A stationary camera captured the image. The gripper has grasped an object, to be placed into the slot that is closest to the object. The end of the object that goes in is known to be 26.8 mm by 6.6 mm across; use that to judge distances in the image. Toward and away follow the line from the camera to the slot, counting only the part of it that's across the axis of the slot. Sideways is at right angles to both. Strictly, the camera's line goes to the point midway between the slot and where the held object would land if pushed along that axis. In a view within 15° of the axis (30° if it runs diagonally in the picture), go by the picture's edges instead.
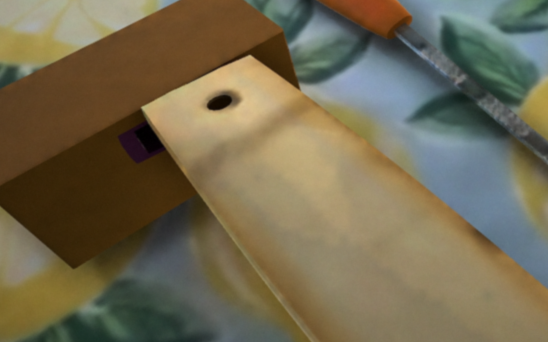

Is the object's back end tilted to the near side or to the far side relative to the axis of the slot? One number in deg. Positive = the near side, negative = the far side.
4
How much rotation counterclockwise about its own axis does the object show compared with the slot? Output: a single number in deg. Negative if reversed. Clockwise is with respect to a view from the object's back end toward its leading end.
-3
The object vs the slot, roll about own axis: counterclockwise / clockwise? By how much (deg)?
3 degrees clockwise
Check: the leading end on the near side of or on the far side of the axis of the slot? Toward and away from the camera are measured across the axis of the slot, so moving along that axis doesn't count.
near side
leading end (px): [197, 91]
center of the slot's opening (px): [196, 113]
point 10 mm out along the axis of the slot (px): [215, 135]
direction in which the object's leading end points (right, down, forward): [-0.58, -0.54, 0.61]
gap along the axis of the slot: 1 mm
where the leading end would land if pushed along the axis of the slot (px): [195, 88]
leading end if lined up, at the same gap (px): [198, 116]
